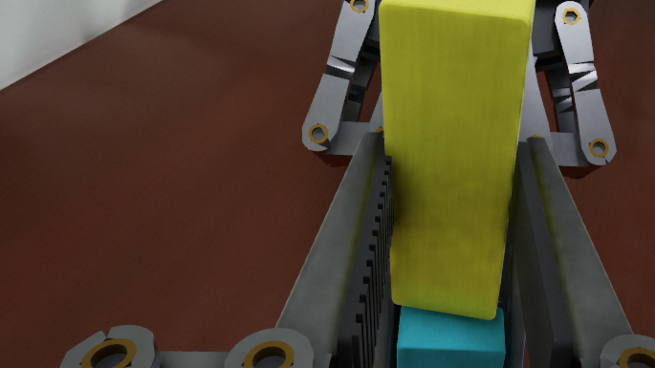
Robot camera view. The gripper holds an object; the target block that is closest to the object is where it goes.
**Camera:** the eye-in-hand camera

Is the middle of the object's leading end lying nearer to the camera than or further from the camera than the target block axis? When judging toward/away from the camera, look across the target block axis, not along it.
Further

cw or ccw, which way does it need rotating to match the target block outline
ccw

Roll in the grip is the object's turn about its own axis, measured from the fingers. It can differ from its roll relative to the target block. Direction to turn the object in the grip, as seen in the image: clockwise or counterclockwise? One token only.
counterclockwise

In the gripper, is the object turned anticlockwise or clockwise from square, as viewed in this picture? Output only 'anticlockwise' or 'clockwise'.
clockwise

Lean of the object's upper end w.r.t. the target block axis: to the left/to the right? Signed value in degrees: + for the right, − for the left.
-1

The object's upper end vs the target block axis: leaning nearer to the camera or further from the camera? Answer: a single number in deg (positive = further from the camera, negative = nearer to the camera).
2

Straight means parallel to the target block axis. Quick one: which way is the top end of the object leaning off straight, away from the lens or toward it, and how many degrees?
Away from the lens, 2°

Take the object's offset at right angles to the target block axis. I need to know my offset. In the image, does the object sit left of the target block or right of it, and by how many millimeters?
Left of it, 2 mm

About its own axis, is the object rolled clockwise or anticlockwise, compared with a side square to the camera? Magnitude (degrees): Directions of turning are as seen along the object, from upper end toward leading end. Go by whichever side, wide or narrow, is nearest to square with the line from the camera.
Clockwise, 9°

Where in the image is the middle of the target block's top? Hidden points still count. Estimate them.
(451, 325)

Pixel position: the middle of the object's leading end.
(447, 294)

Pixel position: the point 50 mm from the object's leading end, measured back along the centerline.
(452, 153)

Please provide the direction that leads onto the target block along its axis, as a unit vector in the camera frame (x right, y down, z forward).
[-0.06, 0.78, 0.63]

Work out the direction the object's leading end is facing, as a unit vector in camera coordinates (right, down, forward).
[-0.05, 0.79, 0.61]

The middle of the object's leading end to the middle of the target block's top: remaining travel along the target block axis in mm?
1 mm

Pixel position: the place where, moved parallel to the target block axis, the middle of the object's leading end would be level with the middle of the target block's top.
(447, 295)

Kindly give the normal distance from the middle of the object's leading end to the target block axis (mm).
10 mm
